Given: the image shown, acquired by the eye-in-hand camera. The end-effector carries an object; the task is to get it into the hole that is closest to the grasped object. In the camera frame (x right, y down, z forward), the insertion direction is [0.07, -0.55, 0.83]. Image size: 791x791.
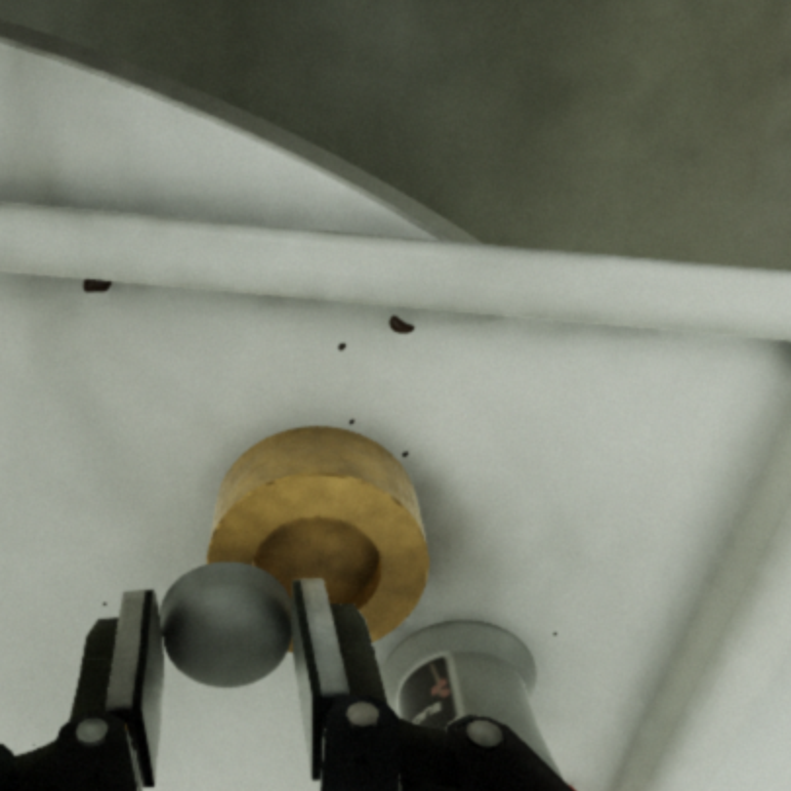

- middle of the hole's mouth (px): [316, 571]
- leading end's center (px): [226, 617]
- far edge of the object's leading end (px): [225, 668]
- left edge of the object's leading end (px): [159, 617]
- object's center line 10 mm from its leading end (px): [227, 645]
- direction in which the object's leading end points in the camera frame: [-0.03, -0.55, 0.84]
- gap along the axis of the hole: 19 mm
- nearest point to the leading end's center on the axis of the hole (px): [317, 619]
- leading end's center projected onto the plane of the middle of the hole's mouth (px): [232, 569]

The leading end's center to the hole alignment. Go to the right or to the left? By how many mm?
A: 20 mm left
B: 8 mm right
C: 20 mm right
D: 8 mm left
C

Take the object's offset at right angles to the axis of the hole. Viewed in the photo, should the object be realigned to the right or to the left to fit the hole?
Right
